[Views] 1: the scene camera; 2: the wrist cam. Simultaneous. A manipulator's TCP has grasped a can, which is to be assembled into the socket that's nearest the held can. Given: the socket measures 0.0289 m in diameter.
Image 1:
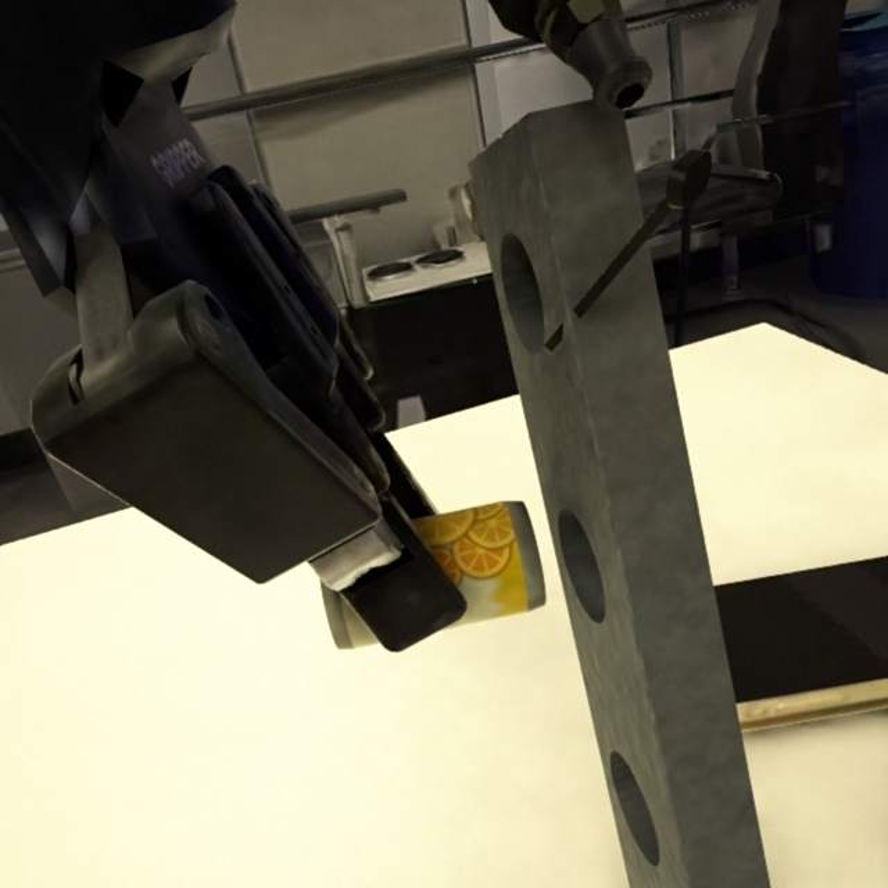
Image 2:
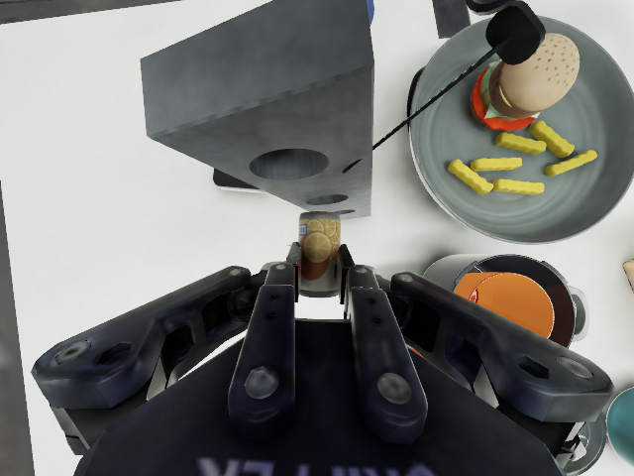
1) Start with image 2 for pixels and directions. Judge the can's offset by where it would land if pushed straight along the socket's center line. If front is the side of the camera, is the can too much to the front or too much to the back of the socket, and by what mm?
Too much to the front, 3.7 mm.
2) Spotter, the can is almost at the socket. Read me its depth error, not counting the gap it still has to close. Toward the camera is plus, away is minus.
+3.7 mm
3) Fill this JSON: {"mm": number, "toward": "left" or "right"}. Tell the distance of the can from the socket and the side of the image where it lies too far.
{"mm": 5.9, "toward": "left"}
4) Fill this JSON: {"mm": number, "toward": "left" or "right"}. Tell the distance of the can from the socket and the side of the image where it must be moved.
{"mm": 5.9, "toward": "right"}
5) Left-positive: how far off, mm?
5.9 mm
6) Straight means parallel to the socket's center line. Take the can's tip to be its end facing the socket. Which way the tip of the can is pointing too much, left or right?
It points too much to the right.
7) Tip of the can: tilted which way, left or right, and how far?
8° to the right
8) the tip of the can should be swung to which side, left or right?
left
